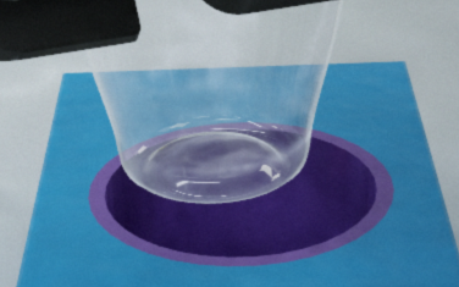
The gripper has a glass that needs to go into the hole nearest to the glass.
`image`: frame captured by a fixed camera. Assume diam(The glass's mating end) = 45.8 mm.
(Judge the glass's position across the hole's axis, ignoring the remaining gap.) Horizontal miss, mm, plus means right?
-4.5 mm
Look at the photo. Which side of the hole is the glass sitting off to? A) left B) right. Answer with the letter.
A
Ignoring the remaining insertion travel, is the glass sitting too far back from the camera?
Yes.
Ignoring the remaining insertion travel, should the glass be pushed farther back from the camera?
No.
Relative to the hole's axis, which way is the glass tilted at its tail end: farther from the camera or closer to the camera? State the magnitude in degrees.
Farther, 1°
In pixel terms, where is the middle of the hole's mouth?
(239, 188)
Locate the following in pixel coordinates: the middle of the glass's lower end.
(214, 167)
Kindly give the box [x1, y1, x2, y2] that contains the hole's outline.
[104, 129, 376, 256]
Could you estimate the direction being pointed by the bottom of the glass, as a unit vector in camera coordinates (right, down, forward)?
[0.07, 0.89, 0.45]
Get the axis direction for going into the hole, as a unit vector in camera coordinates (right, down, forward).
[0.07, 0.89, 0.46]
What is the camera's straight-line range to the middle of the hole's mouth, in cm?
27.6 cm
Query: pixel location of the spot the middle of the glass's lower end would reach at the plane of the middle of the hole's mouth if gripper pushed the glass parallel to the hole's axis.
(214, 182)
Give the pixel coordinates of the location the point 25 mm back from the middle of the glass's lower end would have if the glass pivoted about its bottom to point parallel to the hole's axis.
(209, 40)
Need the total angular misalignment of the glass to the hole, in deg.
1°
